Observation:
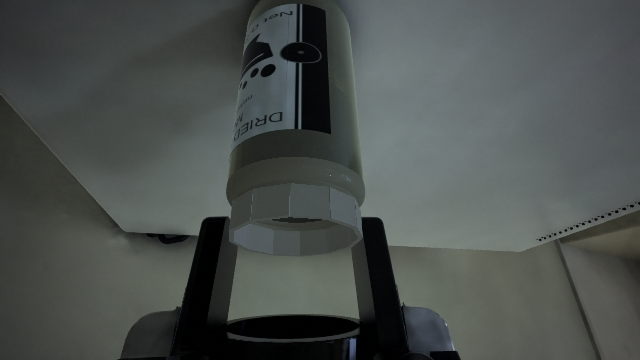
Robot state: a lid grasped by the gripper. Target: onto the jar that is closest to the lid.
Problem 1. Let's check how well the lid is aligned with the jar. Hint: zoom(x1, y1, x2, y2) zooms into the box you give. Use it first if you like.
zoom(180, 80, 460, 360)
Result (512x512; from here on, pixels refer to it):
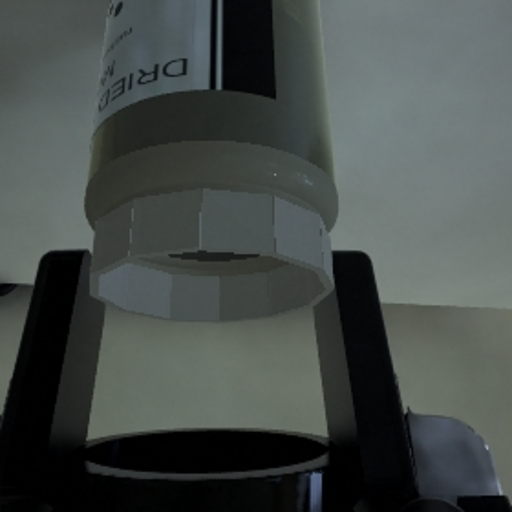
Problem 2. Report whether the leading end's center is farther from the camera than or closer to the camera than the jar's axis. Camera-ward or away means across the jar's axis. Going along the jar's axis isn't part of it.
farther
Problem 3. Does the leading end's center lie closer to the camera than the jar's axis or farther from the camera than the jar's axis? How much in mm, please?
farther, 9 mm
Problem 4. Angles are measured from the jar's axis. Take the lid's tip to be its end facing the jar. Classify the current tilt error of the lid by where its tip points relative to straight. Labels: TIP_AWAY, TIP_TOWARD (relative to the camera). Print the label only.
TIP_TOWARD
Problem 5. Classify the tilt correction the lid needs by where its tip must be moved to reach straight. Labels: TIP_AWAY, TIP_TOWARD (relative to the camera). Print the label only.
TIP_AWAY
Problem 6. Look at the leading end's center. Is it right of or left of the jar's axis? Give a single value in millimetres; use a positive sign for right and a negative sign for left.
0
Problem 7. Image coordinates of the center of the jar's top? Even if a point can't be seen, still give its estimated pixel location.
(212, 292)
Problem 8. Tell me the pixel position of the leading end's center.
(206, 447)
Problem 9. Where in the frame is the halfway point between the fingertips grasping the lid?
(208, 267)
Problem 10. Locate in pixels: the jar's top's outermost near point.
(213, 247)
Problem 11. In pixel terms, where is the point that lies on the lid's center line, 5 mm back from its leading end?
(206, 483)
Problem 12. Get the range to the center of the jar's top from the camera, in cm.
9.4 cm
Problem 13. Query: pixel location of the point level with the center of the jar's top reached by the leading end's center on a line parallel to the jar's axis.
(209, 307)
